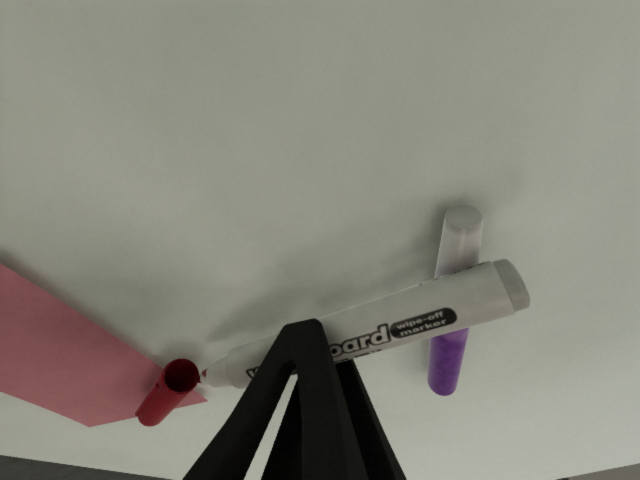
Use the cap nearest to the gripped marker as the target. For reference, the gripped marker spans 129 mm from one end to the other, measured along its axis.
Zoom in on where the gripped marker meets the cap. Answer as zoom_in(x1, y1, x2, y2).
zoom_in(130, 330, 240, 440)
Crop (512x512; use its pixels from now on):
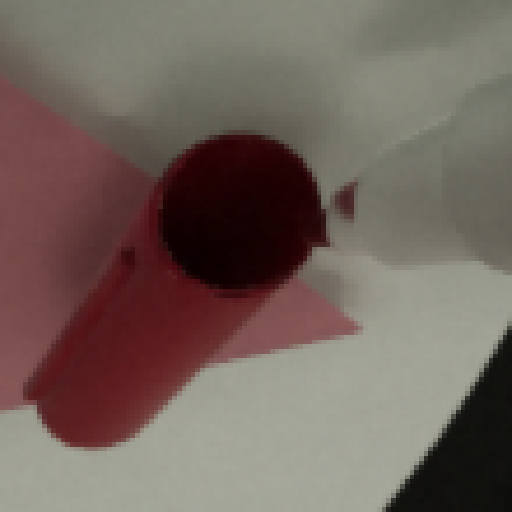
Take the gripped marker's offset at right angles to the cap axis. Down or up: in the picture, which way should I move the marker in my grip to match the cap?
up
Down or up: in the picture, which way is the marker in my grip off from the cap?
down
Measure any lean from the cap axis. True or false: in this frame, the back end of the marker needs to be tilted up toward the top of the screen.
True
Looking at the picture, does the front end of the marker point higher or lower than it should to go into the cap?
higher
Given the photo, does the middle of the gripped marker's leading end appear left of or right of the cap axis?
Right
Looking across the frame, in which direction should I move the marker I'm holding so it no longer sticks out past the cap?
To the left.
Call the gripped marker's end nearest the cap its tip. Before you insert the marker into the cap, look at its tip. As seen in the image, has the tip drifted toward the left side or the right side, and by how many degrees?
The left side, 24.3 degrees
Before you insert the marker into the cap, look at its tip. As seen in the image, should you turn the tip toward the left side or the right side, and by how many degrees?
The right side, 24.3 degrees
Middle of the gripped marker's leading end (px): (302, 235)
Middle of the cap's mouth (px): (239, 211)
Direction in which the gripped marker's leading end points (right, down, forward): [-0.86, 0.38, 0.36]
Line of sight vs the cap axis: 27.3°
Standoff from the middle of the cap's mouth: 4 mm
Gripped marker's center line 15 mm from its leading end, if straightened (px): (364, 165)
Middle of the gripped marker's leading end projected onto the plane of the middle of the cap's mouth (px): (287, 253)
